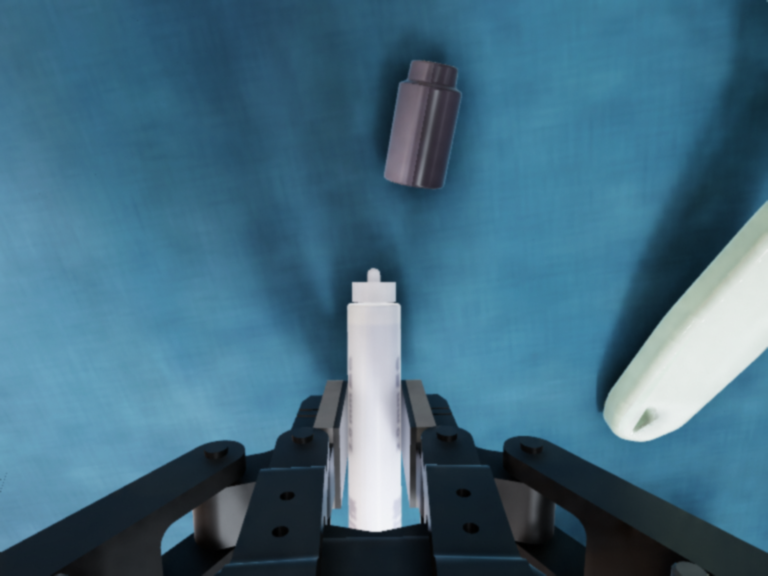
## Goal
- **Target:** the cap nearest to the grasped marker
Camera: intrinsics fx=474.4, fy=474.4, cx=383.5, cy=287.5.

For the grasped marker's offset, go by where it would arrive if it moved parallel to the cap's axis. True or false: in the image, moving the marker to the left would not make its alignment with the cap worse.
False
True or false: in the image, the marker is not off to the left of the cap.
False
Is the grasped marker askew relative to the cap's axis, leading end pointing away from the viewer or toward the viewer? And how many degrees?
Away, 21°
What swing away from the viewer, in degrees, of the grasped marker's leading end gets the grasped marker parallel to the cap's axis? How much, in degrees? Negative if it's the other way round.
-21
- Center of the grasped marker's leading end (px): [373, 268]
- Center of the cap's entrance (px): [413, 182]
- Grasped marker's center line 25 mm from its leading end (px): [374, 346]
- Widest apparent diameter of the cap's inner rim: 51 px
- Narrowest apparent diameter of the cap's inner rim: 8 px
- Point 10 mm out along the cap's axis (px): [407, 215]
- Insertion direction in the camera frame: [0.16, -0.92, -0.37]
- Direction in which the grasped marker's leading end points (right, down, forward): [0.00, -1.00, -0.02]
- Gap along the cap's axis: 28.6 mm
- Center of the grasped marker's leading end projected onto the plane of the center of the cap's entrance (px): [388, 178]
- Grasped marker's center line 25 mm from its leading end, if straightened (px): [362, 337]
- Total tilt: 23°
